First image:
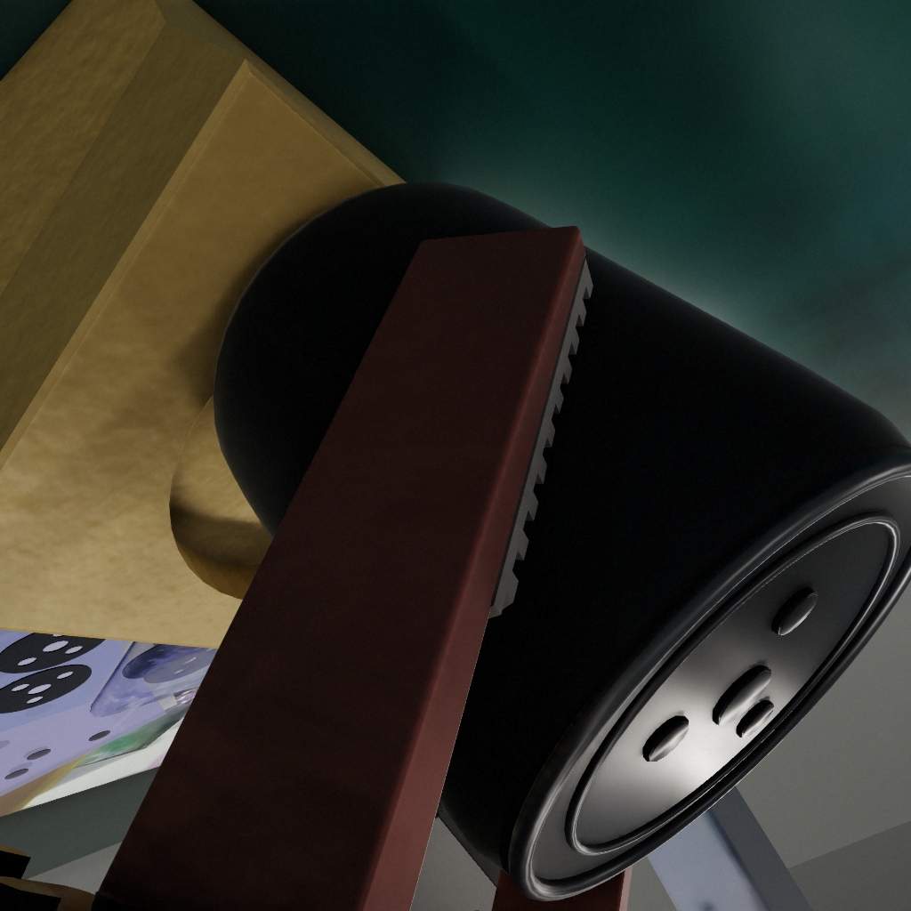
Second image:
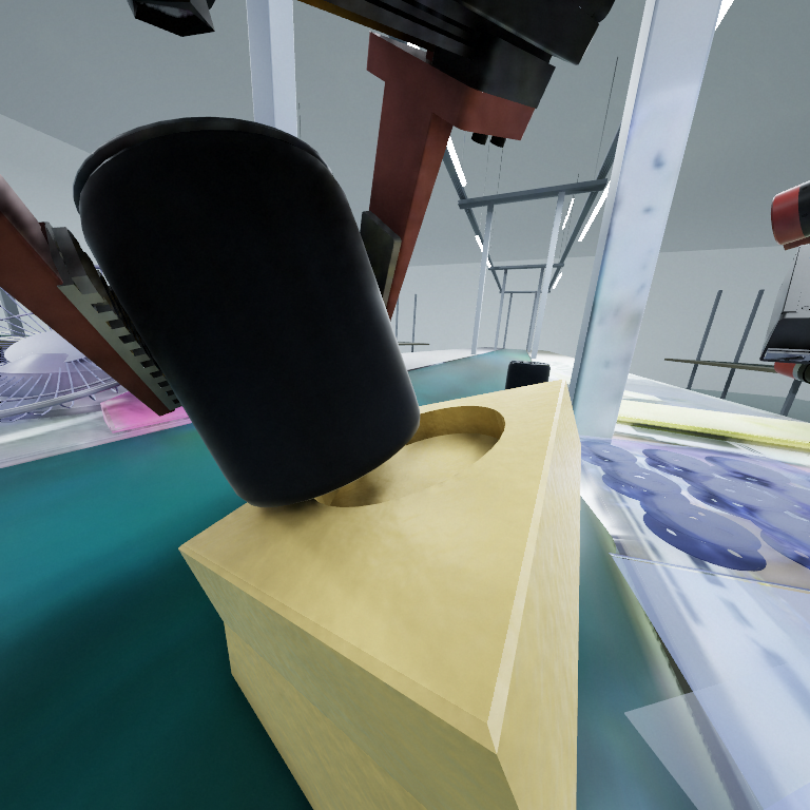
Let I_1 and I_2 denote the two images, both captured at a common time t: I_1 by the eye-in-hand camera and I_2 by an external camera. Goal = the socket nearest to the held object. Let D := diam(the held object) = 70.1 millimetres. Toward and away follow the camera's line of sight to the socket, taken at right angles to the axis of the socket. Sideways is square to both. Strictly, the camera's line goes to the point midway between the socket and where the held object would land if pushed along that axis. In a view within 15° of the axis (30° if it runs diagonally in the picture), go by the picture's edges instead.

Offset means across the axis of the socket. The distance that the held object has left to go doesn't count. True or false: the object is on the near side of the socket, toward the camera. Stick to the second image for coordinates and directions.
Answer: False
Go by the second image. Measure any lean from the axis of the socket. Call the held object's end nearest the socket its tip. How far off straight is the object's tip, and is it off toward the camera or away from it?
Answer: 4°, away from the camera
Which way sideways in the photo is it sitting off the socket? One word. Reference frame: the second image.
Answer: left
